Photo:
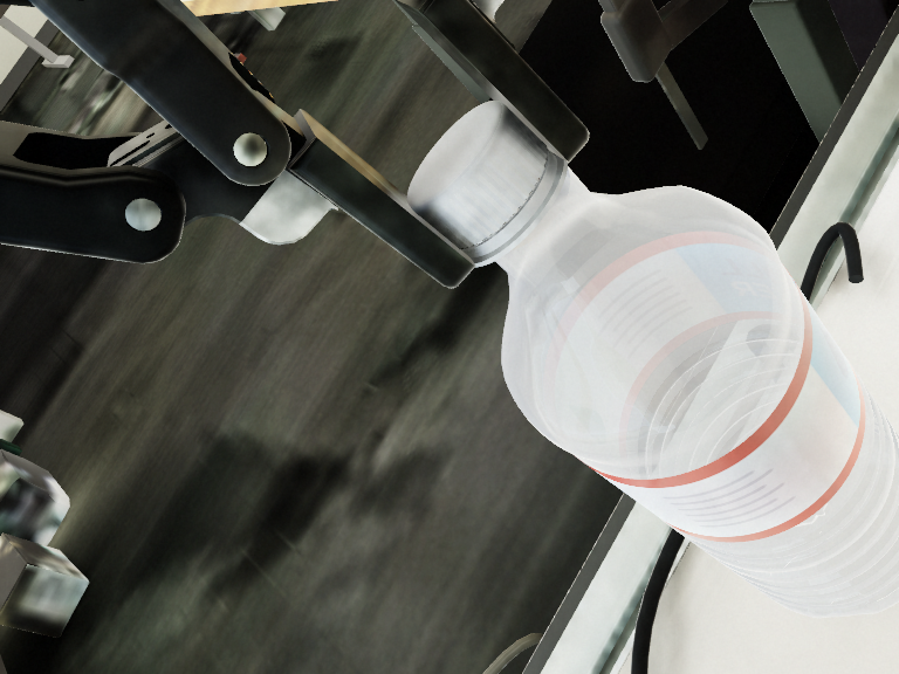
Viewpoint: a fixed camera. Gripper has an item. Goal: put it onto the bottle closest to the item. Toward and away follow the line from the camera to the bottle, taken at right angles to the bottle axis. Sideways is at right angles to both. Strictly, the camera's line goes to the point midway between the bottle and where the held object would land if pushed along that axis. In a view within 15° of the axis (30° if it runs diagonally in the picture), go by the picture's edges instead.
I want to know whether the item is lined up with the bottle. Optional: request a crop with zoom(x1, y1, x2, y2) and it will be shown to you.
zoom(440, 80, 700, 340)
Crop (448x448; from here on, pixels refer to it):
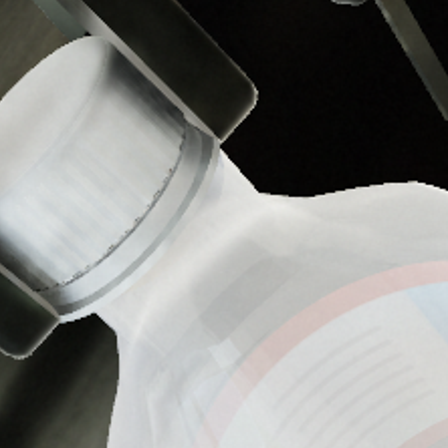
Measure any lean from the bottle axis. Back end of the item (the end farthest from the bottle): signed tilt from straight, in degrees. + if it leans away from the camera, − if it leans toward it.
14°
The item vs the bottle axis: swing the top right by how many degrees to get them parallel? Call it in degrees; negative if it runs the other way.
3
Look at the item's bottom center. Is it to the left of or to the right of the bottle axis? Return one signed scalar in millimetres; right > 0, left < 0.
-2
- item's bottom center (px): [126, 223]
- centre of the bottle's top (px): [194, 271]
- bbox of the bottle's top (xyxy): [110, 186, 286, 359]
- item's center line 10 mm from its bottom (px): [62, 165]
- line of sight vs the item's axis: 67°
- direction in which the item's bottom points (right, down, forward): [0.72, 0.55, 0.42]
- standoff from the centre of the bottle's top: 12 mm
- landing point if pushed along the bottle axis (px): [185, 282]
